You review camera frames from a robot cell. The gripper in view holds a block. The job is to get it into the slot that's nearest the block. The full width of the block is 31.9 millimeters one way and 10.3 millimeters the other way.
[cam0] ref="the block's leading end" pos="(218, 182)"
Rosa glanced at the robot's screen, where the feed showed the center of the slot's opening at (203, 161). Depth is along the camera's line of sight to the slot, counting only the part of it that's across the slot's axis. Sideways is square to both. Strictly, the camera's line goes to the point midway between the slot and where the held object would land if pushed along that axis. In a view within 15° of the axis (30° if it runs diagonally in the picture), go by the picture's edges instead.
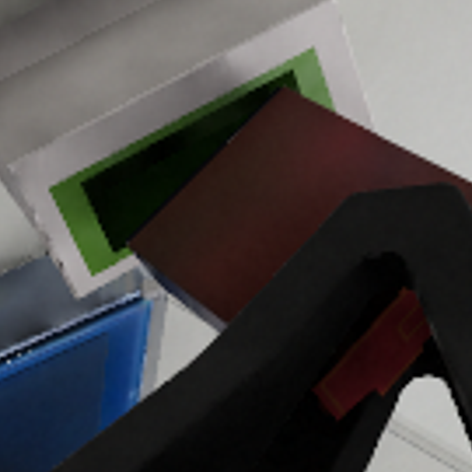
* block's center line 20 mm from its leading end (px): (303, 237)
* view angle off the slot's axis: 35 degrees
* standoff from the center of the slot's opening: 7.4 mm
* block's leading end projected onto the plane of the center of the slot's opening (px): (198, 160)
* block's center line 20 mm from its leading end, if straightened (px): (279, 250)
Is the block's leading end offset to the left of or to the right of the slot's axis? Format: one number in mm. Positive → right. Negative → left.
-0.5
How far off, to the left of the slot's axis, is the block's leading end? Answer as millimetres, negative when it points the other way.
0.5
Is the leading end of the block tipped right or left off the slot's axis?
left
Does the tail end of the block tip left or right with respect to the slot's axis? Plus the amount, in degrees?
right, 10 degrees
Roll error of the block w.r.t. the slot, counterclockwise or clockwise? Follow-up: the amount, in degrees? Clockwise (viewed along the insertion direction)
counterclockwise, 12 degrees
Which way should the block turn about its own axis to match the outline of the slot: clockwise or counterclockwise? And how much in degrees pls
clockwise, 12 degrees
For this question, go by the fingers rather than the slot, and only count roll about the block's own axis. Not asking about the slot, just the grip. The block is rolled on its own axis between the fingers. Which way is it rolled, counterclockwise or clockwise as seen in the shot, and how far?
Counterclockwise, 11°
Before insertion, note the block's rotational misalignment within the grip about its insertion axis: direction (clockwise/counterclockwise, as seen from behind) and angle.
Counterclockwise, 11°
